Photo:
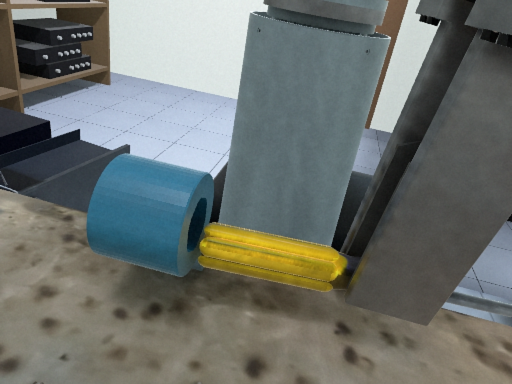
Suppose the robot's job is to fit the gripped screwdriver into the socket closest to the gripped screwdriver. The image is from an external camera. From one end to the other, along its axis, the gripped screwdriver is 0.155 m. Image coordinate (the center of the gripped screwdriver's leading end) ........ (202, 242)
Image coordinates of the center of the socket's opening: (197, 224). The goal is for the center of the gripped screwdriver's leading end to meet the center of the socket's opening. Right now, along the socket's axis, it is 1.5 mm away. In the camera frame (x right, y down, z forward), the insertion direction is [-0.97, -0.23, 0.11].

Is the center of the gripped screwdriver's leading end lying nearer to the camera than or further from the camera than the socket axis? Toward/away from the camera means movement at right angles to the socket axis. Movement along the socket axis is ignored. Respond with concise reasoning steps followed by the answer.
Leading end at (202, 242), socket at (197, 224)
Gap along the axis ≈ 1.5 mm
Pushed straight in, it lands at (198, 241)
Its miss has a component of 5.5 px further from the camera
Scale that way ≈ 0.64 px/mm
Offset = 5.5 / 0.64 = 8.6 mm
=> further
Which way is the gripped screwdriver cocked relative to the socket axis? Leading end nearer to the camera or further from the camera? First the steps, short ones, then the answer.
If it were straight, the gripped screwdriver would be seen about 78° from end-on
It's seen about 84° from end-on
Its rear end leans 84 - 78 = 6° further from the camera, so its leading end points nearer to the camera
=> nearer
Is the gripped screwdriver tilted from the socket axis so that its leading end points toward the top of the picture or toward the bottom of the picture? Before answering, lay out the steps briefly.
Leading end at (202, 242)
50 mm back along its center line: (335, 270)
If it were straight, that would be at (336, 277)
The difference has a component of 5.8 px toward the top of the picture
At about 2.8 px/mm, that's 5.8 / 2.8 = 2.1 mm
Its rear end leans asin(2.1 / 50) = 2° that way, so its leading end points toward the bottom of the picture
=> down
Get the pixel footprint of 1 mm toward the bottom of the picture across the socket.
2.9
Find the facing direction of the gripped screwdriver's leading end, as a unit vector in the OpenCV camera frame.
[-0.98, -0.21, 0.00]
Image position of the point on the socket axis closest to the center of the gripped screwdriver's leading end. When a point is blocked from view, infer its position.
(201, 225)
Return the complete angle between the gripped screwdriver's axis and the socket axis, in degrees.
7
